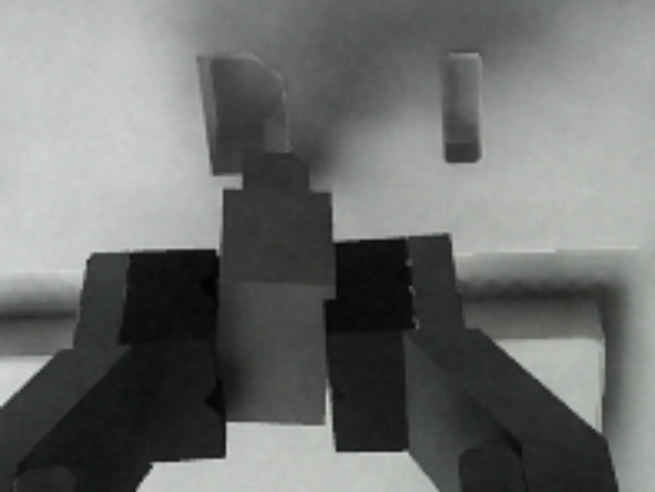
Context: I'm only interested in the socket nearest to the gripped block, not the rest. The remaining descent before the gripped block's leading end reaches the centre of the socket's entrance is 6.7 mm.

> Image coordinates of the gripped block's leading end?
(273, 205)
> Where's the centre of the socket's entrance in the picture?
(244, 116)
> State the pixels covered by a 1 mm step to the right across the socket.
8.0
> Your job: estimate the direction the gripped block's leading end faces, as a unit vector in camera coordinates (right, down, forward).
[0.03, -0.53, 0.85]
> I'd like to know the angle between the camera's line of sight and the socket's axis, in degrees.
37
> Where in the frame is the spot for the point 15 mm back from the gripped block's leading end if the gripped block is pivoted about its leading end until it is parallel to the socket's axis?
(270, 289)
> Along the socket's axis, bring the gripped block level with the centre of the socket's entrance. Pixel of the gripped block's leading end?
(274, 170)
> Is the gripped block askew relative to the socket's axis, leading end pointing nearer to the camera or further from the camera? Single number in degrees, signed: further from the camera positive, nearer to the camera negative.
+1
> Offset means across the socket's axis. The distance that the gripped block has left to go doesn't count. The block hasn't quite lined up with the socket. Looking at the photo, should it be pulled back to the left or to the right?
It should be pulled back to the left.
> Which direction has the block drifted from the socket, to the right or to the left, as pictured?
It has drifted to the right.
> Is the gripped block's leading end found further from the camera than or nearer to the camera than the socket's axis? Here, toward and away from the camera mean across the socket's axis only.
Further
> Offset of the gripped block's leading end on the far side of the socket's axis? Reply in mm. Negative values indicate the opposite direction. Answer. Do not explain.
+8.4
